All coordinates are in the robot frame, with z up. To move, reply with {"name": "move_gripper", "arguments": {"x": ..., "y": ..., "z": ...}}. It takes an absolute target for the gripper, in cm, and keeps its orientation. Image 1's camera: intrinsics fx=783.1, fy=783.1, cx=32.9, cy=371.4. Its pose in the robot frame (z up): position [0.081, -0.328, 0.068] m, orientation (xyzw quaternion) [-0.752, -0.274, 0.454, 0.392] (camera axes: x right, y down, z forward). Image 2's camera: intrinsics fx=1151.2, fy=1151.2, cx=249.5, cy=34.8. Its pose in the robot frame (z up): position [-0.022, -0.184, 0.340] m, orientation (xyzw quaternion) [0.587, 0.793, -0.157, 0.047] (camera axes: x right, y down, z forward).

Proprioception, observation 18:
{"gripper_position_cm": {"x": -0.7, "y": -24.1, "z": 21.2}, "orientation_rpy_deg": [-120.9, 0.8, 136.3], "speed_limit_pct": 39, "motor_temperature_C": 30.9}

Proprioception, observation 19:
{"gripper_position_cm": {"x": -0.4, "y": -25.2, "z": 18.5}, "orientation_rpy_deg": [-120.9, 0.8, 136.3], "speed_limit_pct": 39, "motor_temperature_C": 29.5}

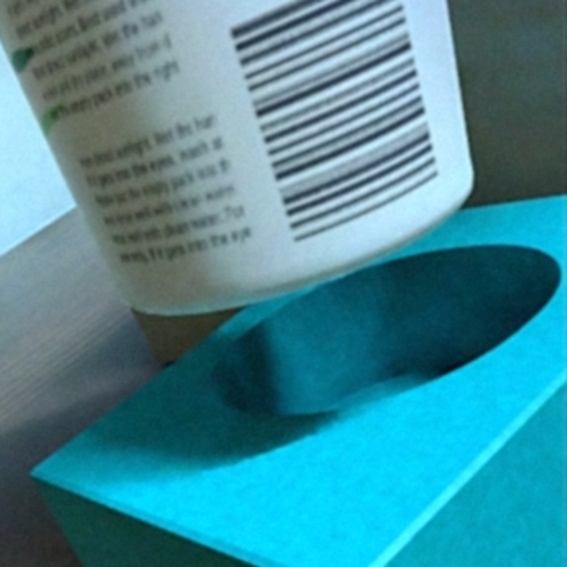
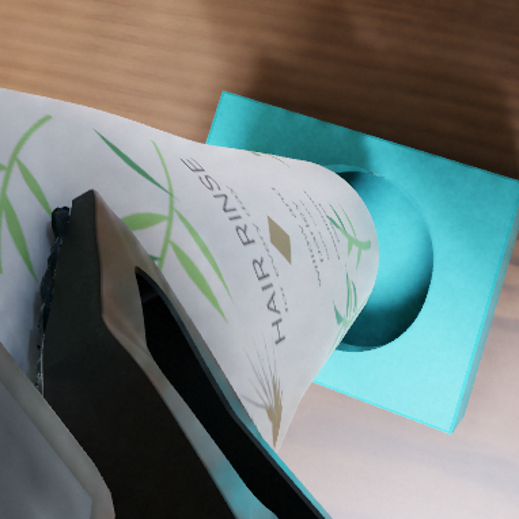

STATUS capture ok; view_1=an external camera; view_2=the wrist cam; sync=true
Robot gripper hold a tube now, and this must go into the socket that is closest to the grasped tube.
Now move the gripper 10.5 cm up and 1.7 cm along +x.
{"name": "move_gripper", "arguments": {"x": 1.3, "y": -25.2, "z": 29.0}}
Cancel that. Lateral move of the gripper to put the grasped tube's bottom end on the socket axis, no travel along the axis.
{"name": "move_gripper", "arguments": {"x": -0.6, "y": -24.1, "z": 18.5}}
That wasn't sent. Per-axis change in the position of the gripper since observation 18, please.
{"x": 0.3, "y": -1.1, "z": -2.7}
